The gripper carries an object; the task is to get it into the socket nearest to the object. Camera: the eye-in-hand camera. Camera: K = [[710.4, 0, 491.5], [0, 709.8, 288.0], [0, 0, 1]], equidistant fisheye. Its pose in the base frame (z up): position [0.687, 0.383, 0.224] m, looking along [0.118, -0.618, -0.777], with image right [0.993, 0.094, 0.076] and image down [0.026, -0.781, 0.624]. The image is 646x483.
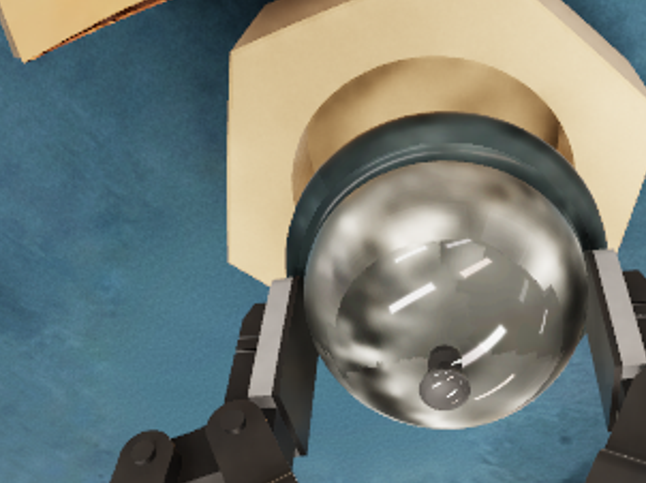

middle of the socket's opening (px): x=433, y=191
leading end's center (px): x=446, y=267
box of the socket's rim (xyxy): [291, 57, 575, 300]
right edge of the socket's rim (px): x=575, y=188
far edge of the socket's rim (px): x=437, y=301
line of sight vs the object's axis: 27 degrees
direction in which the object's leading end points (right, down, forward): [-0.05, -0.48, 0.88]
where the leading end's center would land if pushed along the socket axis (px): x=443, y=197
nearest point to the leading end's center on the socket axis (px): x=435, y=260
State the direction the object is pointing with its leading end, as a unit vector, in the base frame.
[0.04, -0.17, -0.98]
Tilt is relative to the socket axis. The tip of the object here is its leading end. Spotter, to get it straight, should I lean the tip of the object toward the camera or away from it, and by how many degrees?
Toward the camera, 10°
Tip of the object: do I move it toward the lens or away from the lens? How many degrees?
Toward the lens, 10°
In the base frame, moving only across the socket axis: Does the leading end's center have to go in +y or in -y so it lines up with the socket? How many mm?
+y, 2.0 mm
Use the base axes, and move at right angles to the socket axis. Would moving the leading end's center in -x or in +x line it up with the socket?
-x
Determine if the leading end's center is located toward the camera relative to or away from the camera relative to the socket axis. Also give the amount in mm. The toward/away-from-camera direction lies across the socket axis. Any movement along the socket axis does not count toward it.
away, 2.2 mm
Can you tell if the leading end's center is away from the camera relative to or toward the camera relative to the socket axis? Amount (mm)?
away, 2.2 mm
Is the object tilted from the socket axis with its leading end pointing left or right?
right
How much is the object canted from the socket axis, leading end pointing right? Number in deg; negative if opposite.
+2
